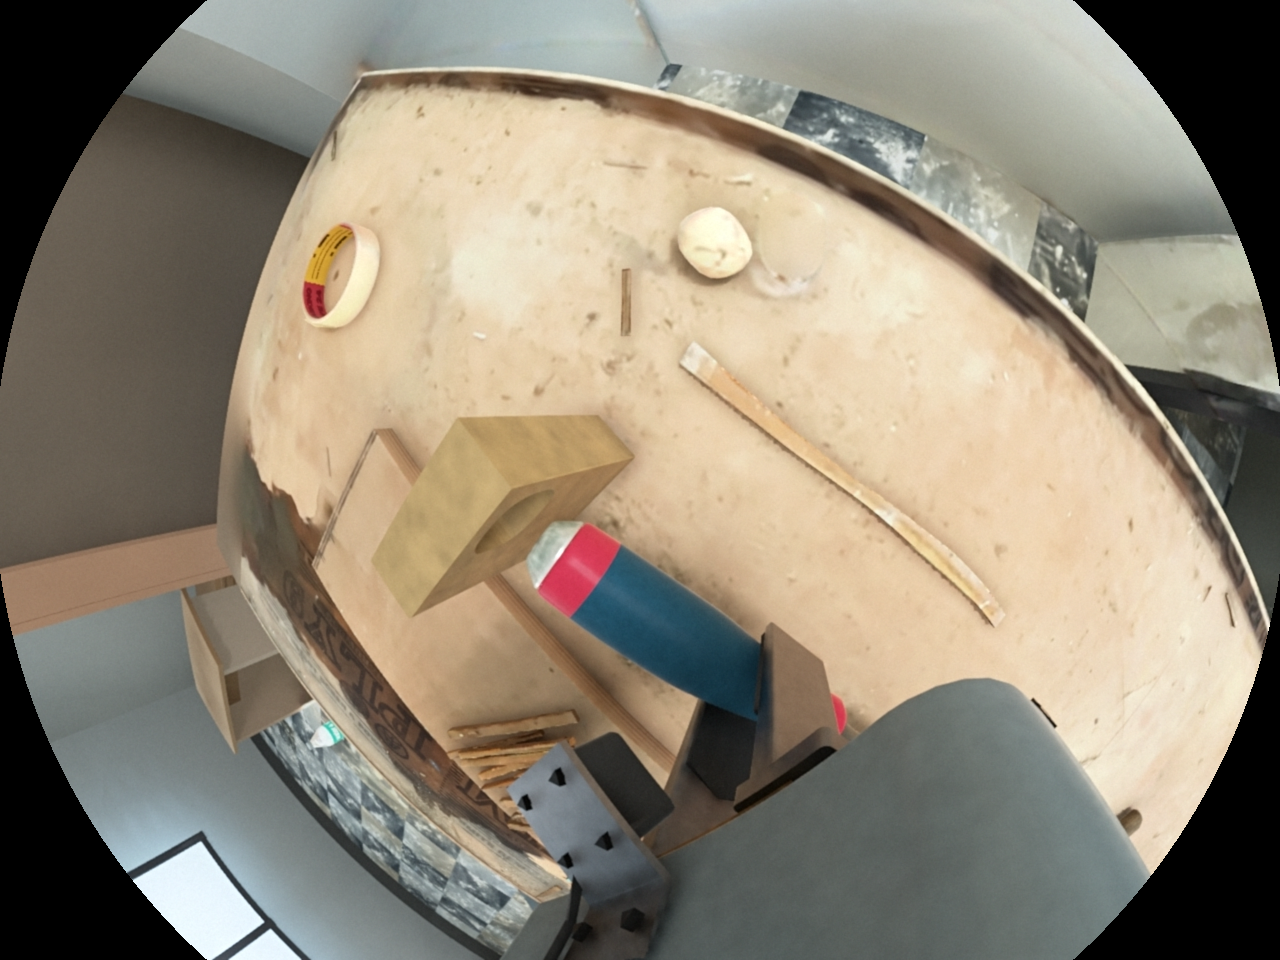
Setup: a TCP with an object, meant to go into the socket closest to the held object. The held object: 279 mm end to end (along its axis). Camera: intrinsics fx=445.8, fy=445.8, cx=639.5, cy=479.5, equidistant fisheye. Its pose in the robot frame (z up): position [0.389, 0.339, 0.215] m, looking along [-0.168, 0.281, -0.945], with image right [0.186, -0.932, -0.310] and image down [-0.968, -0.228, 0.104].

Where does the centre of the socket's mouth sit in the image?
(514, 521)
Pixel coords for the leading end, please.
(538, 539)
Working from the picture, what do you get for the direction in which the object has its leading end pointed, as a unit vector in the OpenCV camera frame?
[-0.81, -0.59, -0.03]
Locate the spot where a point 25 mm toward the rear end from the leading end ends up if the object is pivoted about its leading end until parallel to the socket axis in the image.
(583, 593)
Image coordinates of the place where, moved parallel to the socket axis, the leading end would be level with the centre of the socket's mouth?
(520, 517)
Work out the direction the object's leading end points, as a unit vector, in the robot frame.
[0.42, 0.88, 0.22]
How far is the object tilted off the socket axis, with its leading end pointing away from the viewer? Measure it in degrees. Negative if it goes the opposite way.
-6
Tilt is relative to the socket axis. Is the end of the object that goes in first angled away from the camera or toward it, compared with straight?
toward
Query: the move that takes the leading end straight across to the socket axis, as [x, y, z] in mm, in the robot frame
[-1.7, 1.2, 1.6]
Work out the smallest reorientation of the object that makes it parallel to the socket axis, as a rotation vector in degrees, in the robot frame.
[-11, 7, -9]
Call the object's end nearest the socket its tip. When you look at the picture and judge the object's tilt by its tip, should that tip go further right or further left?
The tip should go further right.
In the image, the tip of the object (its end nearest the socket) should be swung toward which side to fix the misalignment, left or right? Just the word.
right
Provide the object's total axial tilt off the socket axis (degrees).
16
